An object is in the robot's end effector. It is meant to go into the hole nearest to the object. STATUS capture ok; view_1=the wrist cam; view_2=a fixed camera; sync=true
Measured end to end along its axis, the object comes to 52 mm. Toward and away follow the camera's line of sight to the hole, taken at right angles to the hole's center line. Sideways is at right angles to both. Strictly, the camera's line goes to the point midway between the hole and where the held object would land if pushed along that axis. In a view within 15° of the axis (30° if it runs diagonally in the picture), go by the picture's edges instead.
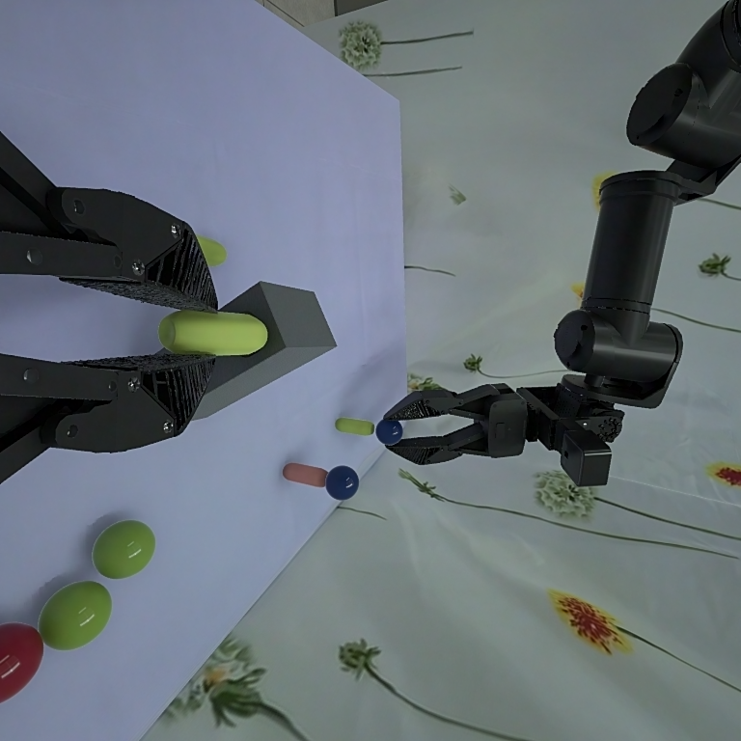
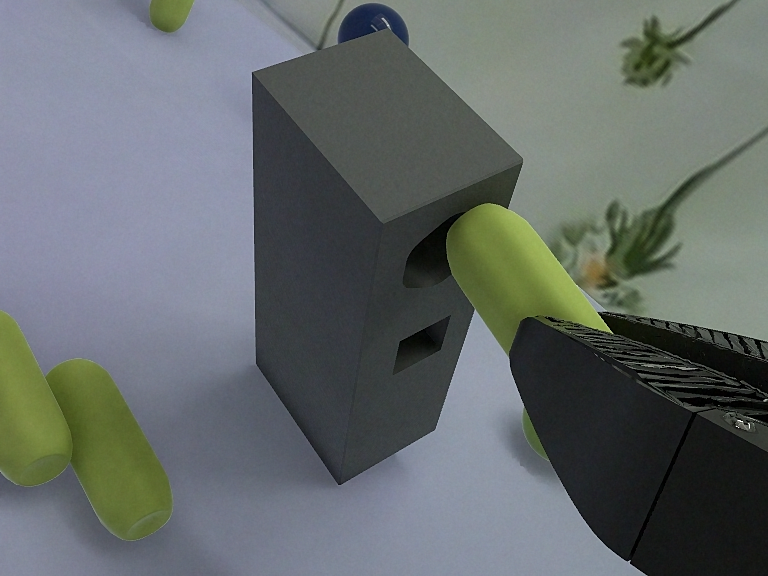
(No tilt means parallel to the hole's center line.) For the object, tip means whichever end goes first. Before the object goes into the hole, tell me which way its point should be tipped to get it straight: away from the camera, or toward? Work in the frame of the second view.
Away
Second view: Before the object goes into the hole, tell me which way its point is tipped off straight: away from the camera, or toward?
Toward
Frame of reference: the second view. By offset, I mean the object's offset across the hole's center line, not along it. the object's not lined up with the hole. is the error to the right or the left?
to the right
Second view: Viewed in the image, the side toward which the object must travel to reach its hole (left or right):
Left
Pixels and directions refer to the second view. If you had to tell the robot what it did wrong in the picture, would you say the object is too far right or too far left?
I'd say it's too far right.
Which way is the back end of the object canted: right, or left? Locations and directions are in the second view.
It's canted left.
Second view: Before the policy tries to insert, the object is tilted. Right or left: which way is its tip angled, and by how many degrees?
Right, 6.6 degrees
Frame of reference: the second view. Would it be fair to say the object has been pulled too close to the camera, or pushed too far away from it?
pulled
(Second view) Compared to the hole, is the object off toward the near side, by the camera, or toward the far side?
Toward the near side, 4.5 mm.
